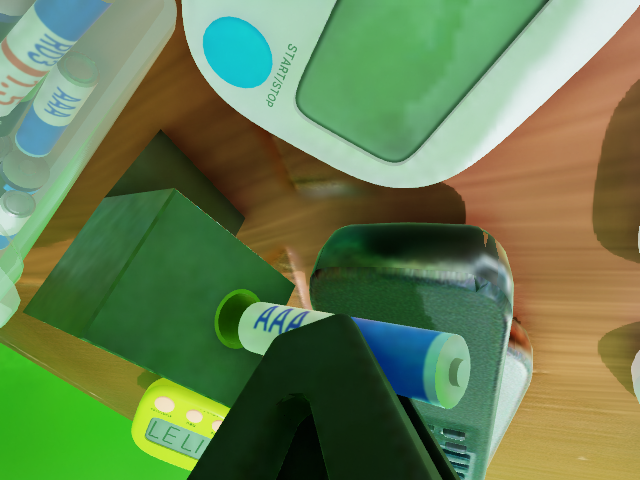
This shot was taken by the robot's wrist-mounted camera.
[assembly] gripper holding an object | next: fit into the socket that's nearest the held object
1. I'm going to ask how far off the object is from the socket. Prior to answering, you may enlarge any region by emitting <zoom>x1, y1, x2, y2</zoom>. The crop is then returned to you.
<zoom>130, 230, 380, 480</zoom>
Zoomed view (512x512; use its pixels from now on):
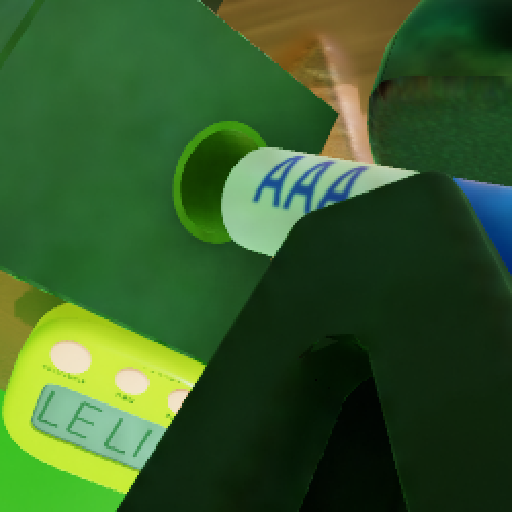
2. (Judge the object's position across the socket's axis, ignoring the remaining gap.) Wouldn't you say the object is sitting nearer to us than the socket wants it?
Yes
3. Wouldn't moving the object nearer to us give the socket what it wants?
No
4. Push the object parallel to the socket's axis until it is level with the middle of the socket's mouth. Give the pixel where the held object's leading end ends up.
(204, 184)
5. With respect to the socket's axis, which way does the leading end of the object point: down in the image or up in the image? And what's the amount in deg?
0°
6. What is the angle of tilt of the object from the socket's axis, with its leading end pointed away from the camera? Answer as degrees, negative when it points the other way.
0
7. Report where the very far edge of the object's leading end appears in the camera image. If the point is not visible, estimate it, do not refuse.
(296, 205)
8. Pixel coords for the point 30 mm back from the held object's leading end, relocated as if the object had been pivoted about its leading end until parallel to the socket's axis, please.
(497, 251)
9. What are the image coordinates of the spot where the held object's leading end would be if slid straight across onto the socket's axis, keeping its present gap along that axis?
(281, 194)
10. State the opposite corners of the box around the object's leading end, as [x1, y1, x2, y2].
[218, 146, 298, 248]
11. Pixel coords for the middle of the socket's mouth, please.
(225, 181)
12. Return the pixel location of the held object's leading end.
(260, 197)
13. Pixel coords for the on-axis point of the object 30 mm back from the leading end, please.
(498, 252)
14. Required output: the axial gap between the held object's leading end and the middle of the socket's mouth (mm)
9.7 mm
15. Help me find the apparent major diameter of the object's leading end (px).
103 px
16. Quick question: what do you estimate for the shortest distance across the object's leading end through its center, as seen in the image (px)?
77 px
